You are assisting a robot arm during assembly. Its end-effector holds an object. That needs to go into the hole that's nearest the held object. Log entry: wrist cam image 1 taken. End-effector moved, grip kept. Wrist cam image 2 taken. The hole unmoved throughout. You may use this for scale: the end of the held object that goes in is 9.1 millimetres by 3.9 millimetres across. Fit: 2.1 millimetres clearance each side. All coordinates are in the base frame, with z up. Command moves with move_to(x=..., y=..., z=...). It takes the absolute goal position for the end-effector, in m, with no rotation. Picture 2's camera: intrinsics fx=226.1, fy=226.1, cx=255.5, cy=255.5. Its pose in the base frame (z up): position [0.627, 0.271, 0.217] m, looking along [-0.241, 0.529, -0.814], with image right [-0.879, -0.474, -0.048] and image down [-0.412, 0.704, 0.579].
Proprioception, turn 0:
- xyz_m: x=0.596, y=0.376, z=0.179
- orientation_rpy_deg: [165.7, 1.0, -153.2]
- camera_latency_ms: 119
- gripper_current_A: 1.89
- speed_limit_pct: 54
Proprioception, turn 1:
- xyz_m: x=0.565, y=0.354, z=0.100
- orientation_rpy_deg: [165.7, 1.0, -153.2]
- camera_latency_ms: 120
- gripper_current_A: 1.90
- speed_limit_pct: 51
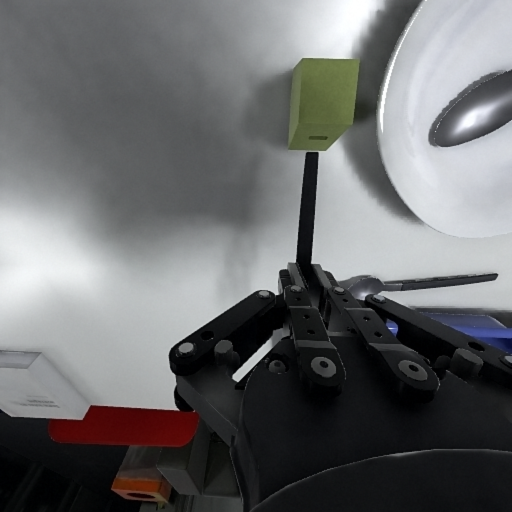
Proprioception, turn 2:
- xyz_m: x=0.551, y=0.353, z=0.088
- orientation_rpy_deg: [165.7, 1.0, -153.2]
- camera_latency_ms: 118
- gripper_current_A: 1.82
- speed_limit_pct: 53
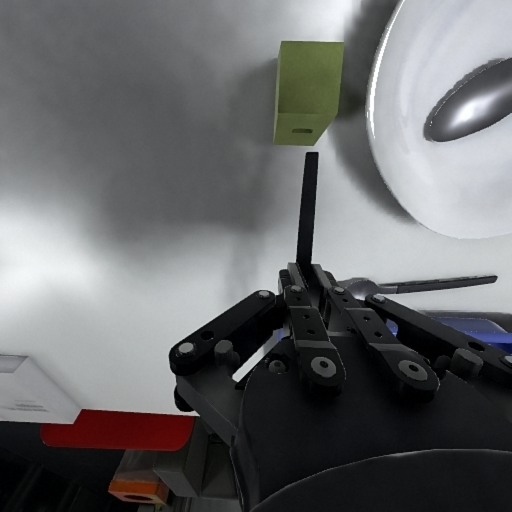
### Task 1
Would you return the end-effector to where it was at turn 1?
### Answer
move_to(x=0.565, y=0.354, z=0.100)
